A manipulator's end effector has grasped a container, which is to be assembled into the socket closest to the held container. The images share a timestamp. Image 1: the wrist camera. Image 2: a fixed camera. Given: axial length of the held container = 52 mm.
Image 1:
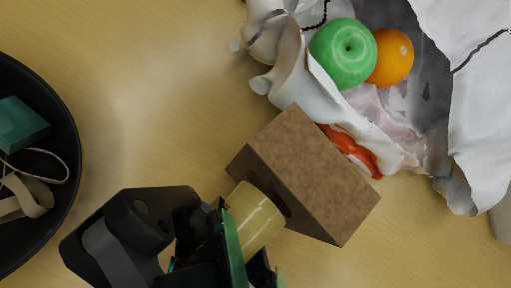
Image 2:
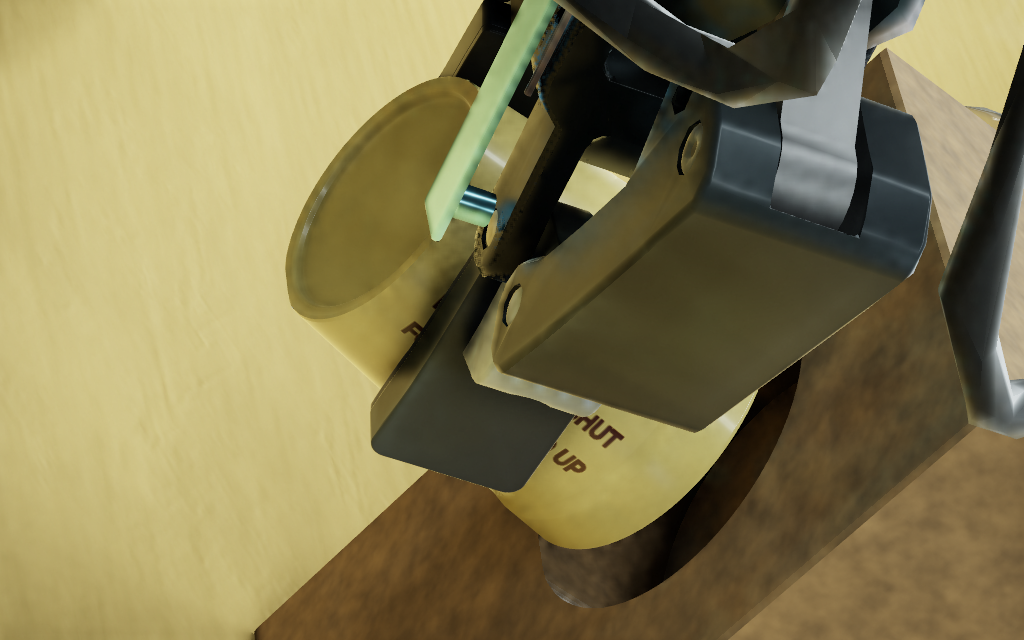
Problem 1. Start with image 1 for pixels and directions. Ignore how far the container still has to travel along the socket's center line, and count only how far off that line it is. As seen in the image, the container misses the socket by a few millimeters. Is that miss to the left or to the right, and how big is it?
To the right, 2.6 mm
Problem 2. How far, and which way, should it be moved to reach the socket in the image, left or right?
2.6 mm left
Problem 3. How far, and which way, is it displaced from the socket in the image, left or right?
2.6 mm right
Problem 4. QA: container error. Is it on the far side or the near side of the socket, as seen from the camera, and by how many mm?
Near side, 3.8 mm
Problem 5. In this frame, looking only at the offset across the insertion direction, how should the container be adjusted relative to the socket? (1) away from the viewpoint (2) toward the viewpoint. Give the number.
1
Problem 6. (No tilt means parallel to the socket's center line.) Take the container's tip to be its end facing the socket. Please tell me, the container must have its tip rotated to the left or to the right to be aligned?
To the right.
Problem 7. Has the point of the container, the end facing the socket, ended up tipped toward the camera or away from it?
Away from it
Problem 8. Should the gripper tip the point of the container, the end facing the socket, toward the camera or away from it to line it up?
Toward the camera
